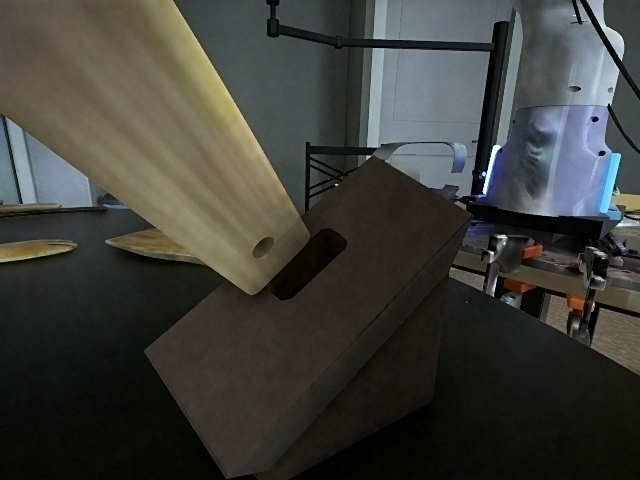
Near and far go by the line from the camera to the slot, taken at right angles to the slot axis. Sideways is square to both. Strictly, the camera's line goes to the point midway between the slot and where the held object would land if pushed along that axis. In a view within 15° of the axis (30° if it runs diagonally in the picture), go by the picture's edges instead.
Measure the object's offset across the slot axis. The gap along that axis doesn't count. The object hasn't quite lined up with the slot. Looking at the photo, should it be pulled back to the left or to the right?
It should be pulled back to the right.
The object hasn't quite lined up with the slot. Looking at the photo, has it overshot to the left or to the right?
It has overshot to the left.
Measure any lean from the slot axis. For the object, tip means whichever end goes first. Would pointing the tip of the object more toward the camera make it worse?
No
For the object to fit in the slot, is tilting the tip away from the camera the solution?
No
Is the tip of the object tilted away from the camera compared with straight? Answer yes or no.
yes
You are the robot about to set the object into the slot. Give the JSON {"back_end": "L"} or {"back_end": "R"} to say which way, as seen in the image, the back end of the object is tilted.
{"back_end": "L"}
